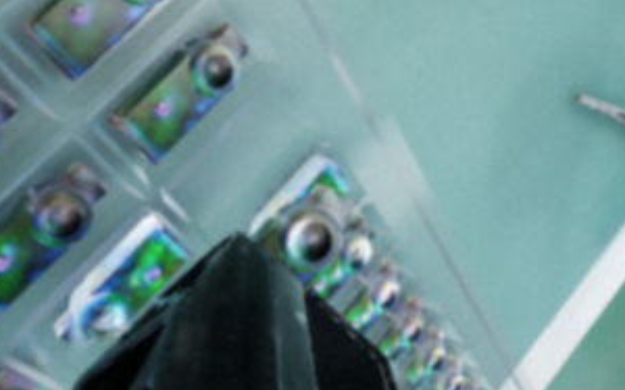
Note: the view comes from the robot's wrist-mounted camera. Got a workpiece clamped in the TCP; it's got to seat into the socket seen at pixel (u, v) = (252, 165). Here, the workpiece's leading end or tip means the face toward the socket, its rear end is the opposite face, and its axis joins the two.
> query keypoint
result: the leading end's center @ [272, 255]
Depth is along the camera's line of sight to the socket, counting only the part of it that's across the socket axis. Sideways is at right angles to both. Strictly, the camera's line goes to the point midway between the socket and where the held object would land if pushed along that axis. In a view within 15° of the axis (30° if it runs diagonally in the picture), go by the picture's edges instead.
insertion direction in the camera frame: [-0.51, -0.30, 0.81]
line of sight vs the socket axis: 36°
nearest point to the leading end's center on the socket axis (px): [315, 202]
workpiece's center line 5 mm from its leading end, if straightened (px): [287, 267]
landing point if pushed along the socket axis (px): [216, 209]
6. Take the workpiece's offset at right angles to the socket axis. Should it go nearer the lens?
No
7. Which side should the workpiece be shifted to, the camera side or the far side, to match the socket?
The far side, 1.4 mm.
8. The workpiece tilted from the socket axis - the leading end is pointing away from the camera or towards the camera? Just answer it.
away
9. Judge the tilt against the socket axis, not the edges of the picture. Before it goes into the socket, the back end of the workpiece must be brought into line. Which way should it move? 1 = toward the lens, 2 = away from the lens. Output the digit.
2
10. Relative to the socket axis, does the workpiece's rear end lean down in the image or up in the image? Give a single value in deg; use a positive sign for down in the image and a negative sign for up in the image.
-2
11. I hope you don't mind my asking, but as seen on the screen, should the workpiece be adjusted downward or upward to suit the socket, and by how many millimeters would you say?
Upward, 13.3 mm
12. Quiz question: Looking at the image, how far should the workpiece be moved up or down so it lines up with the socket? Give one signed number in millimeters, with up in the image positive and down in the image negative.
+13.3 mm
